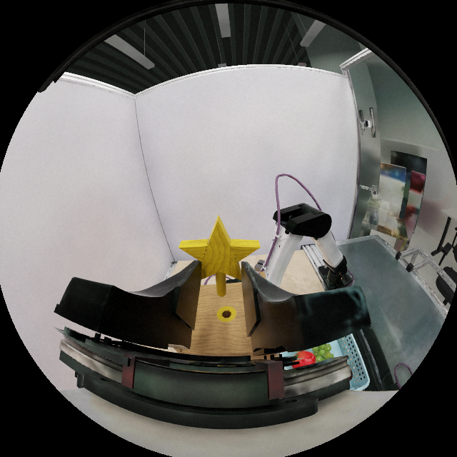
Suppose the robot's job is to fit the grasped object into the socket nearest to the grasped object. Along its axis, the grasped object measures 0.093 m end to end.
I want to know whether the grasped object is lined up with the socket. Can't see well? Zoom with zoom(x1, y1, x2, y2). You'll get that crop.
zoom(160, 250, 260, 350)
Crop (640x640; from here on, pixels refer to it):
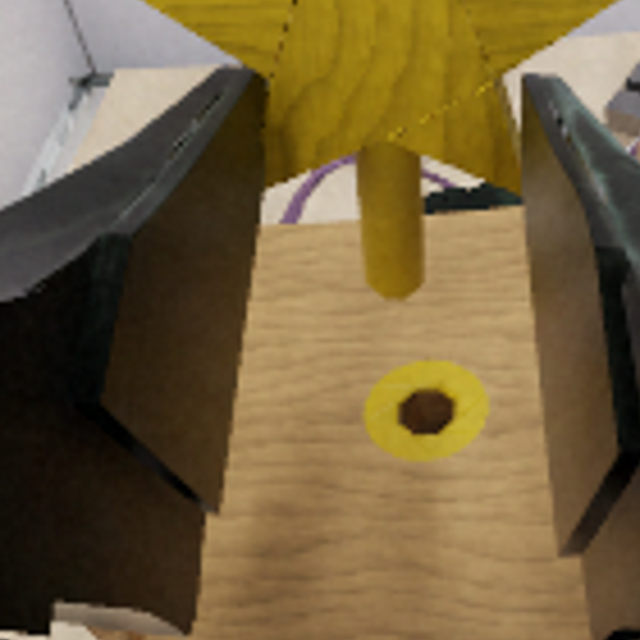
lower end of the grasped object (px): (395, 283)
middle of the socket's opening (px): (425, 409)
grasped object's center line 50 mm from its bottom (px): (383, 66)
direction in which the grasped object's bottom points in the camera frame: [0.01, 0.87, 0.49]
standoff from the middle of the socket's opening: 33.7 mm
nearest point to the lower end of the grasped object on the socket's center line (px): (395, 302)
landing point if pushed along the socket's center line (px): (425, 390)
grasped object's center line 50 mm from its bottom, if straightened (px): (337, 57)
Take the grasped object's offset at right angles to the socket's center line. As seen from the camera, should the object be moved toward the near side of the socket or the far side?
near
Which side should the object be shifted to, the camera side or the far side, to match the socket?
The camera side, 4.4 mm.
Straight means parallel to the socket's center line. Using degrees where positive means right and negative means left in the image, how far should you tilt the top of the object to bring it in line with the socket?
-7°
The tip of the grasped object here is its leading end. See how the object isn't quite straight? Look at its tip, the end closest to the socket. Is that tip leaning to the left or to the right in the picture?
Left
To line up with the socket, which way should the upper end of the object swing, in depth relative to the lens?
Away from the lens
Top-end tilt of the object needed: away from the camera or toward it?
The top end needs tilting 5° away from the camera.
